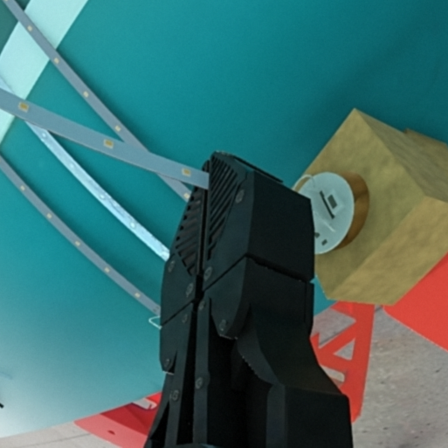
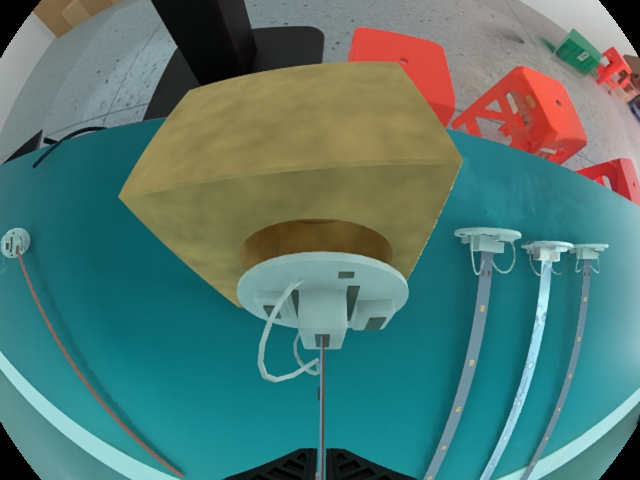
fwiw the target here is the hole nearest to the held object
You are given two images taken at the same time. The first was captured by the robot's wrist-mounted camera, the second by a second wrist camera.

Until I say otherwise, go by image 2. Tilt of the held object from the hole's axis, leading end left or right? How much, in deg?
1.2° right

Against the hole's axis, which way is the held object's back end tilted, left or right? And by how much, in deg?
1.2° left

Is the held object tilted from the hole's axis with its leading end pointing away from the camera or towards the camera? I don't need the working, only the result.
away

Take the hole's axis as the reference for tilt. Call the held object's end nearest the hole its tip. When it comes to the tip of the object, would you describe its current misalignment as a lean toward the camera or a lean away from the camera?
Away

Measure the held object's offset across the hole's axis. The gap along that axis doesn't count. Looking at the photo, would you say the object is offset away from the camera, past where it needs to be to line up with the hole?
No

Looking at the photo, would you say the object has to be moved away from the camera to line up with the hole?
Yes
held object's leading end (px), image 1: [322, 213]
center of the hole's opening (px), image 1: [338, 210]
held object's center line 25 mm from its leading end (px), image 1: [284, 203]
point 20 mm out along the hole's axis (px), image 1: [309, 201]
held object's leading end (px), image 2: [322, 297]
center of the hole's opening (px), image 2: [316, 264]
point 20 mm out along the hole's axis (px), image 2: [316, 334]
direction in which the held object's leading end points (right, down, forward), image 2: [0.01, -0.80, 0.60]
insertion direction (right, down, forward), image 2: [-0.01, -0.85, 0.52]
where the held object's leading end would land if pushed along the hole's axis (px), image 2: [321, 257]
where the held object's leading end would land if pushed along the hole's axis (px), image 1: [338, 217]

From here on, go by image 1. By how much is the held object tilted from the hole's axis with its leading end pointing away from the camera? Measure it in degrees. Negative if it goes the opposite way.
5.0
